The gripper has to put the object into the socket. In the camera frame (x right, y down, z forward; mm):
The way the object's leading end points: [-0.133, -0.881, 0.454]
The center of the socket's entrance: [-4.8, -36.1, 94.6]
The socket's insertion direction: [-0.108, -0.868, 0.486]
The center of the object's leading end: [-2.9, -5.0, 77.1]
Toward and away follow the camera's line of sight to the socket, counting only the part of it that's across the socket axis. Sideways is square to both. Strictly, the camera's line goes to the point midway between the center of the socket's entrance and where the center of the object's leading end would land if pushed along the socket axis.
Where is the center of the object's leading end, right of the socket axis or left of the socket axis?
left
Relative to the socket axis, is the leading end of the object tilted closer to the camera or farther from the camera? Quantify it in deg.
2° closer
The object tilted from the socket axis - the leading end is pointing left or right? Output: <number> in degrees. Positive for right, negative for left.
-1
